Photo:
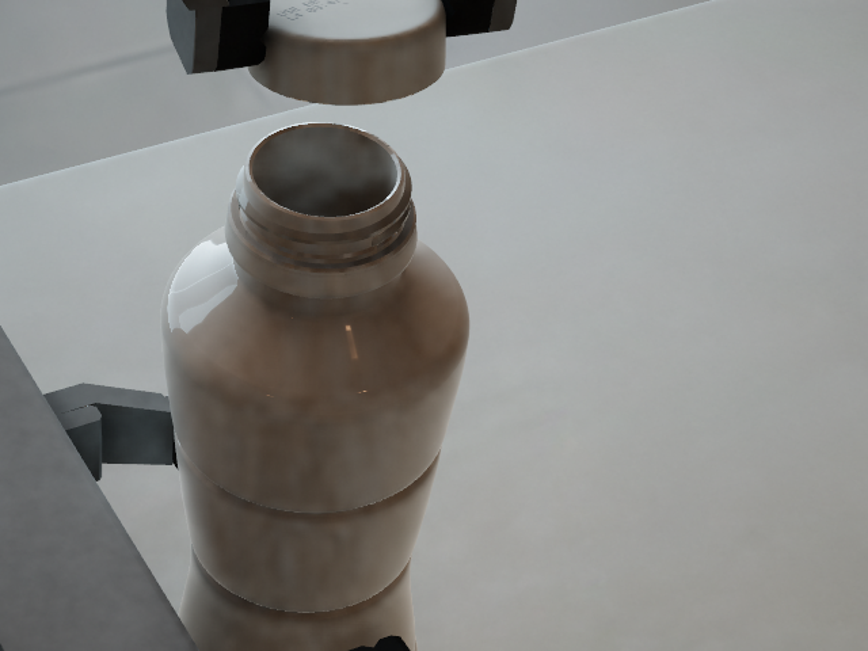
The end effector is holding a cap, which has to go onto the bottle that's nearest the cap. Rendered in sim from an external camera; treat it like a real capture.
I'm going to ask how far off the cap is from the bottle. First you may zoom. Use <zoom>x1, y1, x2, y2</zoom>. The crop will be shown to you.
<zoom>160, 0, 530, 370</zoom>
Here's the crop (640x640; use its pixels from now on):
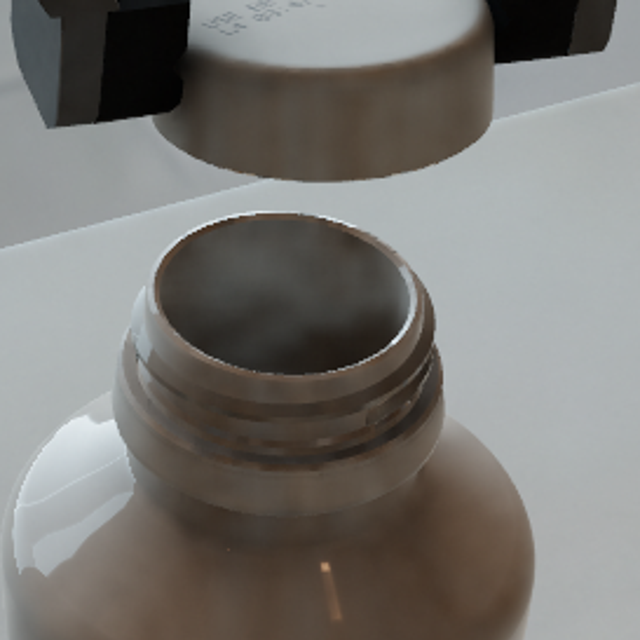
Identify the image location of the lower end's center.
(322, 112)
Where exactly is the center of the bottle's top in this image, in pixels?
(285, 292)
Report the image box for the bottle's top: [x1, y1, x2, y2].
[144, 208, 424, 381]
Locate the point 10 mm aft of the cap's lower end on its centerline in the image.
(322, 29)
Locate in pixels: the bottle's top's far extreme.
(290, 207)
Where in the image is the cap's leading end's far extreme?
(328, 45)
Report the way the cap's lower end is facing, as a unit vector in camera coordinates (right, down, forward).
[-0.02, 0.87, 0.50]
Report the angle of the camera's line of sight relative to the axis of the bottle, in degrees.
52
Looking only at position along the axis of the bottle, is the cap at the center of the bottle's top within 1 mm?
No
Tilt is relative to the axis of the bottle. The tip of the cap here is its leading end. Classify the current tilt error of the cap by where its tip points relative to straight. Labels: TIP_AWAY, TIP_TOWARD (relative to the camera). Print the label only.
TIP_TOWARD
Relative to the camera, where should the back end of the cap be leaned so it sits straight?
Toward the camera
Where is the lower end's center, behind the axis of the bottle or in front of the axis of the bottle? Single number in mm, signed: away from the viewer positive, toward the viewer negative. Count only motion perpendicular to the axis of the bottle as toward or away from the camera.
-6
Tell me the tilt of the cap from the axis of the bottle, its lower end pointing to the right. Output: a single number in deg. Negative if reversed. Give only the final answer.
4
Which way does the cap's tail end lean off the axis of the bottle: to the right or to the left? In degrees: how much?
4 degrees left
